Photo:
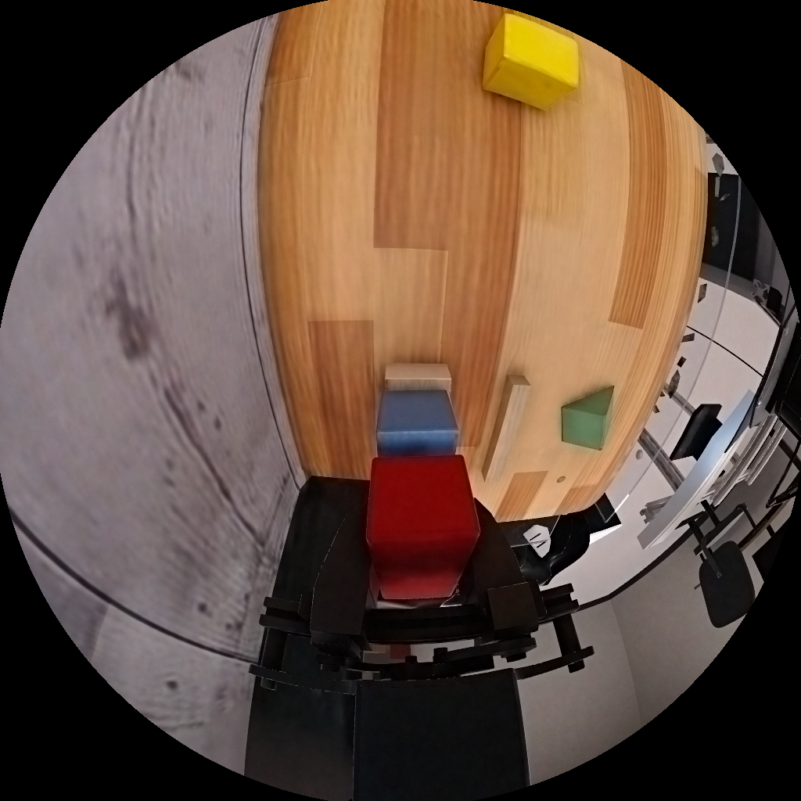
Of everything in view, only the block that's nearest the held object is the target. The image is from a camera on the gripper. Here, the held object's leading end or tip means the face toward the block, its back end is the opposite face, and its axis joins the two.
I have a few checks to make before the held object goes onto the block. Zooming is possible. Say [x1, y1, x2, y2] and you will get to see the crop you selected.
[310, 380, 560, 630]
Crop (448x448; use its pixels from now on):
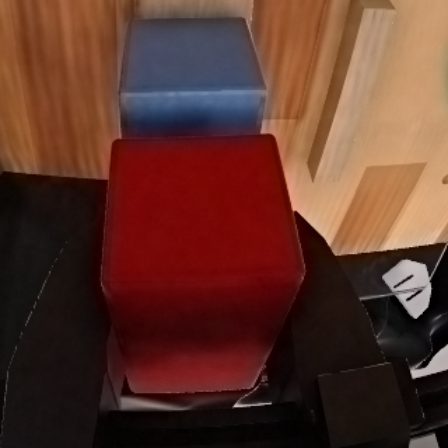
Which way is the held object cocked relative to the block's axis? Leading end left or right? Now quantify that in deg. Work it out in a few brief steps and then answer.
Leading end at [190, 228]
20 mm back along its center line: [195, 308]
If it were straight, that would be at [194, 307]
The difference has a component of 0.5 px right
At about 5.05 px/mm, that's 0.5 / 5.05 = 0.1 mm
Its back end leans asin(0.1 / 20) = 0° that way
Final answer: 0°
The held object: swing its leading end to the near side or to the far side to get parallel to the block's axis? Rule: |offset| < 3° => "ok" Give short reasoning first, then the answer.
Leading end at [190, 228]
20 mm back along its center line: [195, 308]
If it were straight, that would be at [194, 307]
The difference has a component of 0.5 px to the far side
At about 2.08 px/mm, that's 0.5 / 2.08 = 0.2 mm
Its back end leans asin(0.2 / 20) = 1° that way, so its leading end points to the near side
Final answer: ok
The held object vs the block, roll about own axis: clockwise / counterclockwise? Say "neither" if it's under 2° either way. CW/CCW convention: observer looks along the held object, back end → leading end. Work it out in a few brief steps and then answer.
Across its leading end, its midline runs from [123, 229] to [257, 224]
Matched to the block, that would run from [123, 228] to [256, 225]
So it's rolled about 1° counterclockwise
Final answer: neither
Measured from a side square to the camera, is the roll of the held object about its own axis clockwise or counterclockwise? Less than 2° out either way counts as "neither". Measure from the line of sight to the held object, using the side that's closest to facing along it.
Clockwise
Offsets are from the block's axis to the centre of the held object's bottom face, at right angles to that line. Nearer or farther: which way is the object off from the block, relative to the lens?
Farther
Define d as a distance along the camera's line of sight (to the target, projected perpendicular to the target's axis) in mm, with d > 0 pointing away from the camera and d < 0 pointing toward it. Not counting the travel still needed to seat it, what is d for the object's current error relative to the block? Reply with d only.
3.8
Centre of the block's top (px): [188, 189]
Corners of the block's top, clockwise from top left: [113, 89], [270, 87], [239, 255], [129, 257]
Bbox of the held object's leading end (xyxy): [111, 129, 275, 290]
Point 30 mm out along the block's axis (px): [194, 307]
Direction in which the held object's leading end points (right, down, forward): [-0.01, -0.56, 0.83]
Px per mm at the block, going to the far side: 2.7
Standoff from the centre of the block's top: 8.2 mm
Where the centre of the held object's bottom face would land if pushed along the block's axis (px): [189, 199]
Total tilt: 1°
